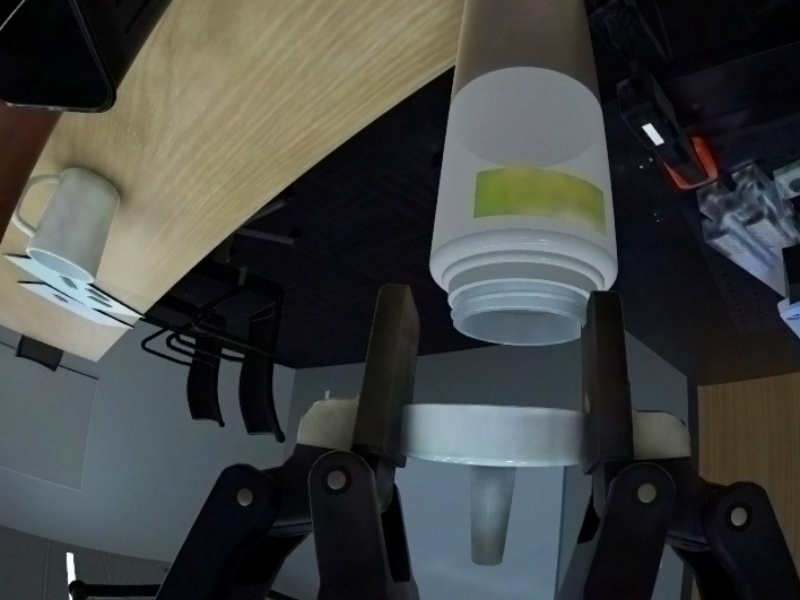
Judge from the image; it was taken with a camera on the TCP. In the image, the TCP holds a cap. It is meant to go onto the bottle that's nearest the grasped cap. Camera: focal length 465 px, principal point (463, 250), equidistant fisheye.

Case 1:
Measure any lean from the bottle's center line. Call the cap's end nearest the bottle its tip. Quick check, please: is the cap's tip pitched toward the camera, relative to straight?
Yes

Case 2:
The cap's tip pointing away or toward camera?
toward

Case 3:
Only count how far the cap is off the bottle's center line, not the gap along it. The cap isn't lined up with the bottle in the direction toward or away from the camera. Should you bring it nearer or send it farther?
Farther

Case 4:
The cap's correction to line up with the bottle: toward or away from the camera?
Away

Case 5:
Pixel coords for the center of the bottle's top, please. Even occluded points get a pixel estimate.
(521, 329)

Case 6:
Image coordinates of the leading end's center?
(495, 412)

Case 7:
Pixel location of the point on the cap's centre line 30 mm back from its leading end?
(487, 547)

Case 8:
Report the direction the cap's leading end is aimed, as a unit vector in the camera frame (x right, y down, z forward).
[0.06, -0.92, 0.40]

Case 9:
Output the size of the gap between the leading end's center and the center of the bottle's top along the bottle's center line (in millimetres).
21.7 mm

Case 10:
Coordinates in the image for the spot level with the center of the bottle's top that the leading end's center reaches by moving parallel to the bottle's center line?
(501, 317)

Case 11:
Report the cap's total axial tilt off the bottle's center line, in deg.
2 degrees
